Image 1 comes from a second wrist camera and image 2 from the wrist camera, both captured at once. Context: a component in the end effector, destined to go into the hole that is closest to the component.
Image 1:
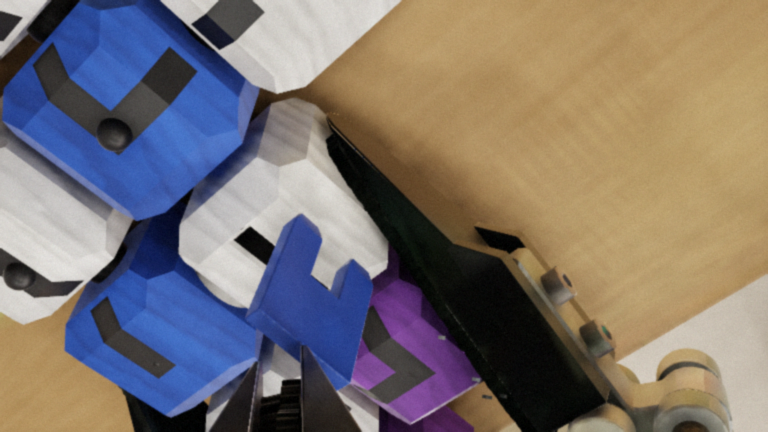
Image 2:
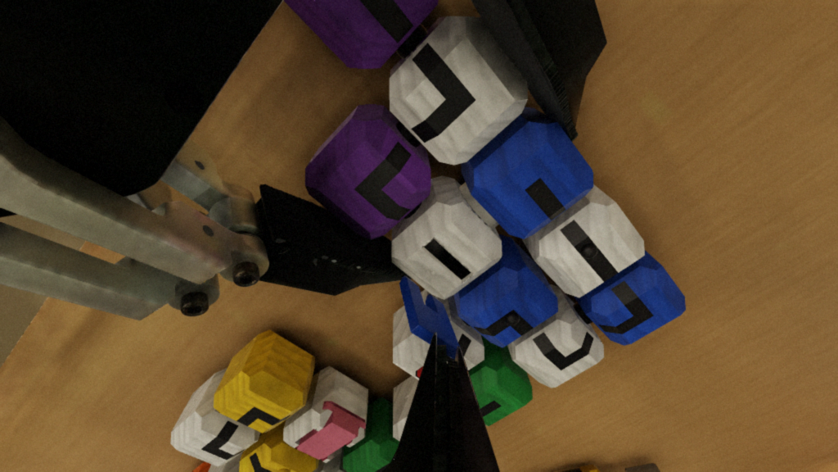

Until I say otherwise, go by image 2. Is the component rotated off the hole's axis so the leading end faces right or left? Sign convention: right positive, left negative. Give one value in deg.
-8.0
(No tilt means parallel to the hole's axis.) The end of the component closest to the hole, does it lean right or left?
It leans left.
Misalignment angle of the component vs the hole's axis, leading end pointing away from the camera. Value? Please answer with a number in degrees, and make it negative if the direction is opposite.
0.3
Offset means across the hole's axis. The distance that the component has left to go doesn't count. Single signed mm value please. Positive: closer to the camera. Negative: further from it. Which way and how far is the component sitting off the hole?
-5.9
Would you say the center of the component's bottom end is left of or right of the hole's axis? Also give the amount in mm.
9.4 mm left
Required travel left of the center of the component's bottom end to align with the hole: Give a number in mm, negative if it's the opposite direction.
-9.4
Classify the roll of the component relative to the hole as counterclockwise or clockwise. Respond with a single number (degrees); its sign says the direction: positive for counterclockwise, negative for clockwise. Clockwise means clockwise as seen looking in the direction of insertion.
1.0
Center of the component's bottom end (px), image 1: (333,244)
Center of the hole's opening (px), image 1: (281,266)
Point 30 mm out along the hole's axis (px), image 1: (254,415)
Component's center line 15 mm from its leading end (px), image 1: (311,312)
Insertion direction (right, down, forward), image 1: [0.00, -0.56, 0.83]
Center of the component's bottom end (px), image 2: (420,288)
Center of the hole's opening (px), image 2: (448,260)
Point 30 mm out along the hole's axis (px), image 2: (464,335)
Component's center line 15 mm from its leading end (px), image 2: (431,323)
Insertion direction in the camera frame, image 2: [-0.05, -0.50, 0.87]
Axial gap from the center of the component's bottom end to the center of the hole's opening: 3.6 mm
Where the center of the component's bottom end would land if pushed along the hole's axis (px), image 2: (419,281)
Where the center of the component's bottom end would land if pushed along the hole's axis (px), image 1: (334,230)
